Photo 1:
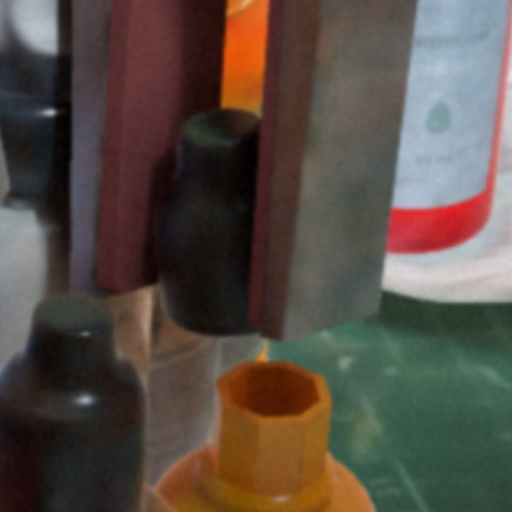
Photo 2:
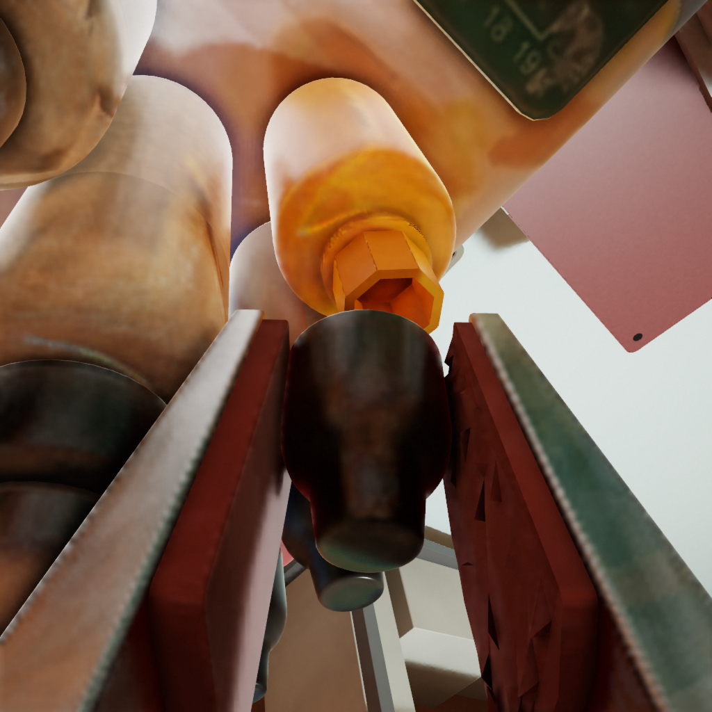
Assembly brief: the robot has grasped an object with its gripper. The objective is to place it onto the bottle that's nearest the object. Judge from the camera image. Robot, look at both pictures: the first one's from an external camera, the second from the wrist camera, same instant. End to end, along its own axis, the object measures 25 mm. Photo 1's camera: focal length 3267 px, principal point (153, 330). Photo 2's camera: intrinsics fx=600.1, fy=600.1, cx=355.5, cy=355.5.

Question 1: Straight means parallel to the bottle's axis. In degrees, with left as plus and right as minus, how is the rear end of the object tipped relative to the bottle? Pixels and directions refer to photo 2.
+9.9°
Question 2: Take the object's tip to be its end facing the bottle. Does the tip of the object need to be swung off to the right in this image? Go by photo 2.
No.
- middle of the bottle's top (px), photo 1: (273, 391)
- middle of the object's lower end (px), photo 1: (238, 300)
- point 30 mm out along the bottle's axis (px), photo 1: (291, 186)
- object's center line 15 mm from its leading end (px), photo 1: (227, 194)
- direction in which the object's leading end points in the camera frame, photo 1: [0.11, 0.87, 0.48]
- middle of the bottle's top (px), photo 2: (393, 312)
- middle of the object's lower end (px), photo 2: (364, 368)
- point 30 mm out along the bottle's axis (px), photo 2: (455, 479)
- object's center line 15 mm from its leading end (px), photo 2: (365, 464)
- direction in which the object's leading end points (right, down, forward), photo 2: [0.00, -0.67, 0.75]
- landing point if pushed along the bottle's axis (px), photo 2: (350, 317)
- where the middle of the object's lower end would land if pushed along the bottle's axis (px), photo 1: (232, 375)
